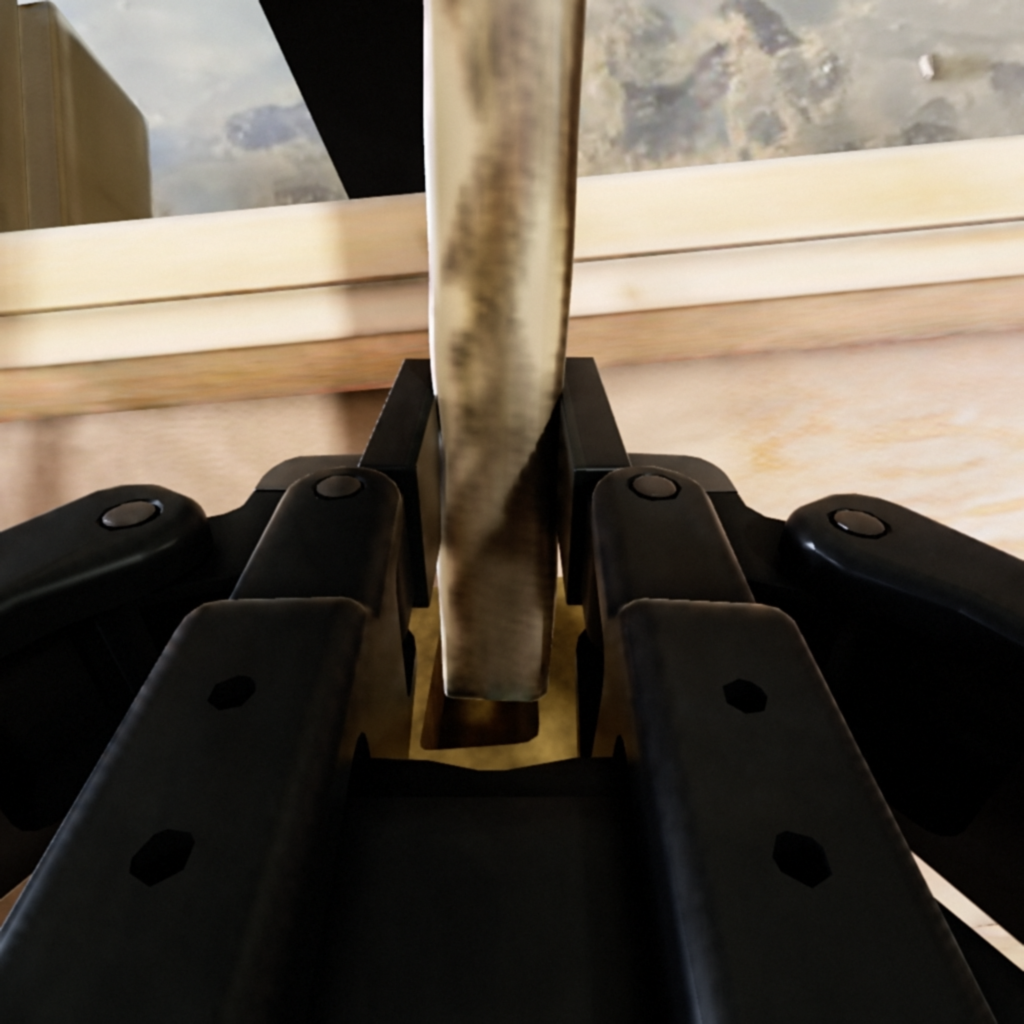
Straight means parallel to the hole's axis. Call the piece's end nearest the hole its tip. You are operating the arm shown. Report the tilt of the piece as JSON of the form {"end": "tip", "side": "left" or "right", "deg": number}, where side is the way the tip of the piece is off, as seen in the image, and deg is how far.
{"end": "tip", "side": "left", "deg": 7}
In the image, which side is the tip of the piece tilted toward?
Left
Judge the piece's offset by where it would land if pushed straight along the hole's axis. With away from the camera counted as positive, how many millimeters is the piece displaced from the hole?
3.4 mm
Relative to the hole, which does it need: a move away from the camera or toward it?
toward
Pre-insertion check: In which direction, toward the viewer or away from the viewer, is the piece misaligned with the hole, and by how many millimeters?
Away from the viewer, 3.4 mm
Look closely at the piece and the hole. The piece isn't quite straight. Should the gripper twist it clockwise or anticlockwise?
anticlockwise
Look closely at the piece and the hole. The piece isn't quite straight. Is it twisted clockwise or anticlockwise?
clockwise
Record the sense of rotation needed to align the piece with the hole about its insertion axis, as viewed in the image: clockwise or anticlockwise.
anticlockwise
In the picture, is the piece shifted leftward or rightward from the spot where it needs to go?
It's shifted rightward.
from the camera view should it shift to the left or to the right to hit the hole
to the left
